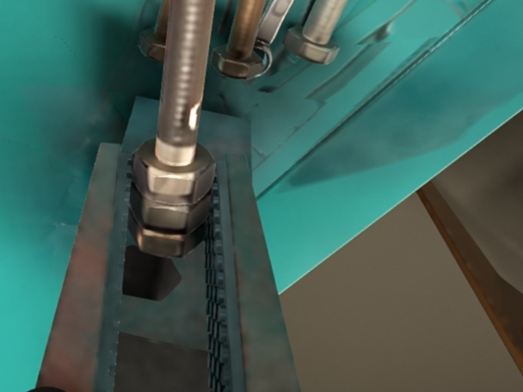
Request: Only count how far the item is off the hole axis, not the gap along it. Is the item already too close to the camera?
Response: Yes
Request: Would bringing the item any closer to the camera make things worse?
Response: Yes
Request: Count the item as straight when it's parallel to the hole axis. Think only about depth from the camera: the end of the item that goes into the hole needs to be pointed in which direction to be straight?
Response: Away from the camera
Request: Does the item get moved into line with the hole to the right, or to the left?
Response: left
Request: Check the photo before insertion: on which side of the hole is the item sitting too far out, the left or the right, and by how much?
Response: The right, 2.9 mm
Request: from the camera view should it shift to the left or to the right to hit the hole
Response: to the left
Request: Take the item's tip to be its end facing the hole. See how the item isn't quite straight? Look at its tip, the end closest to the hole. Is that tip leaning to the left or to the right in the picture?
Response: Right
